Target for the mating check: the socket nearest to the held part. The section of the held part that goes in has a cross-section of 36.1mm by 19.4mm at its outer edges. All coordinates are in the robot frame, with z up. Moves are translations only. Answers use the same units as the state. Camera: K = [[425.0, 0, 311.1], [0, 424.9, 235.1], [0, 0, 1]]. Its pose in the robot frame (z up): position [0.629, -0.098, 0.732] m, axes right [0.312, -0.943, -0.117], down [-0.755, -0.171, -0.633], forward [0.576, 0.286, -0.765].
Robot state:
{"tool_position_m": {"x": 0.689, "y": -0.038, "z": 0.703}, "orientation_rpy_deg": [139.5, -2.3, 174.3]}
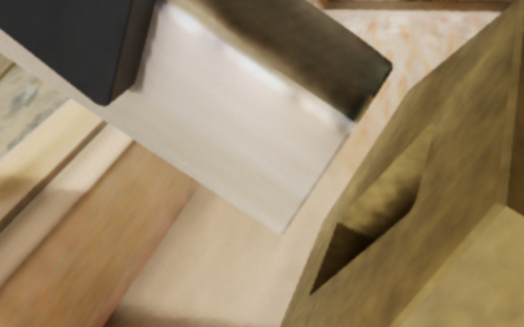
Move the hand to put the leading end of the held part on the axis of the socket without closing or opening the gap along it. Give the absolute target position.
{"x": 0.684, "y": -0.036, "z": 0.700}

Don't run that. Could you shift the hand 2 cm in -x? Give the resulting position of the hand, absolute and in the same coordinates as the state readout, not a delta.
{"x": 0.669, "y": -0.038, "z": 0.703}

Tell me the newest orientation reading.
[139.5, -2.3, 174.3]
